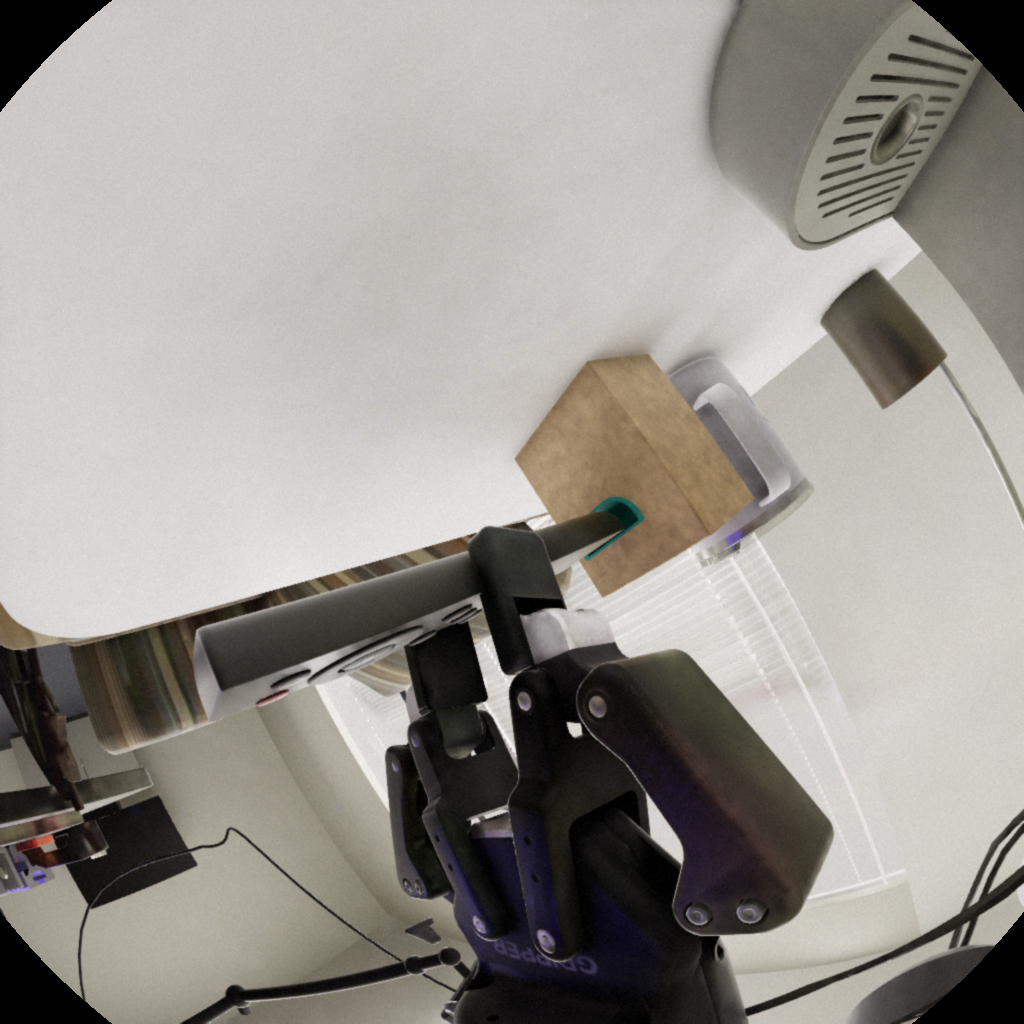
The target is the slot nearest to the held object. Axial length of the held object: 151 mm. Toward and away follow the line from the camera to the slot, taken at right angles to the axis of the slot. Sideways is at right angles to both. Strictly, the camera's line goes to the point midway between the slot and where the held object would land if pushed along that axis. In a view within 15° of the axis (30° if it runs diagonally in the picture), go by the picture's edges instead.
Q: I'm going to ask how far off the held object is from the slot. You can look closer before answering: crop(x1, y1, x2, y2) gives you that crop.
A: crop(220, 260, 720, 760)
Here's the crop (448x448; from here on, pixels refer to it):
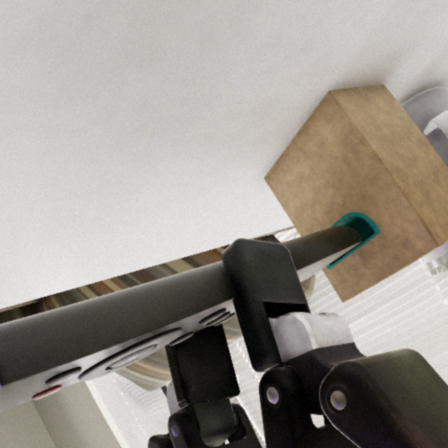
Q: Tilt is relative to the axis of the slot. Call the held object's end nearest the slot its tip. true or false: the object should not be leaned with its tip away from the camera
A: true
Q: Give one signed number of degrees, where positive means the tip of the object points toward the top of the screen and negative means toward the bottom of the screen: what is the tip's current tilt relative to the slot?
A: -3
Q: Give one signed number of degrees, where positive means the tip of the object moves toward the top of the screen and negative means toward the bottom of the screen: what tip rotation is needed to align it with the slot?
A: 3
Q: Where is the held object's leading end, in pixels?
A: [326, 248]
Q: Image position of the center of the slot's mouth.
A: [343, 238]
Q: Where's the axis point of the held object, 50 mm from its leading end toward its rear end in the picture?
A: [262, 274]
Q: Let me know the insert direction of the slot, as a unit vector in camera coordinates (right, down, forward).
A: [0.76, -0.32, 0.57]
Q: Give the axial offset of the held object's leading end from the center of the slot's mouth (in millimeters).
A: 13 mm
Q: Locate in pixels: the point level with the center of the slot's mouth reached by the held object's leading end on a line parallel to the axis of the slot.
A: [343, 239]
